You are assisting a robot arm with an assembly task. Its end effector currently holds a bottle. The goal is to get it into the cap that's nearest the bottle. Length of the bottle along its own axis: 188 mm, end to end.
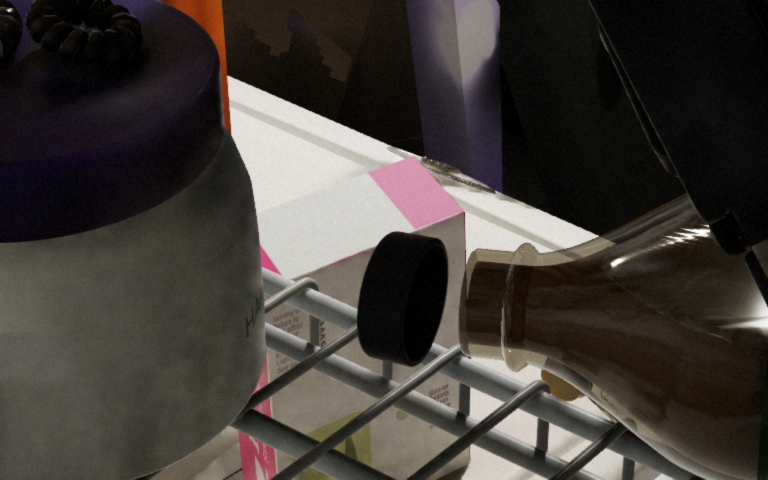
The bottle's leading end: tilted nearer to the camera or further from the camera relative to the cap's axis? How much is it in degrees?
7° nearer
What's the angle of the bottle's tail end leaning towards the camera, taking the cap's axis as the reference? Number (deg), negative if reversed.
-7
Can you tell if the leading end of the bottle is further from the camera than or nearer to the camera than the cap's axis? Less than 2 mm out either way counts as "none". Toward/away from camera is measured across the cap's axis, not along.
none
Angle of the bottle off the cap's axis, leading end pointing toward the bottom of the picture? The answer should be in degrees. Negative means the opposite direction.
6
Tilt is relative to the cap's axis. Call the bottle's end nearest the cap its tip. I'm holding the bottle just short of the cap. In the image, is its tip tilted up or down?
Down
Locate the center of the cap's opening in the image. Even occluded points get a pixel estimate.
(425, 302)
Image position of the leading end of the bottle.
(468, 301)
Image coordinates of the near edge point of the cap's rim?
(406, 299)
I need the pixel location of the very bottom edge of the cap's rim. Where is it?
(413, 361)
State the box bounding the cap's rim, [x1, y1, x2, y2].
[403, 244, 446, 360]
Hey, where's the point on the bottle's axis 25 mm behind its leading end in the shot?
(577, 312)
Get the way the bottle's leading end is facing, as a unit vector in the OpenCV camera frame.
[-0.97, -0.09, 0.22]
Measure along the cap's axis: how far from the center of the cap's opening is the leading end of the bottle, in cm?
0.98 cm
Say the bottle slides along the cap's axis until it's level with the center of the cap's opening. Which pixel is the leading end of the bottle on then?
(428, 293)
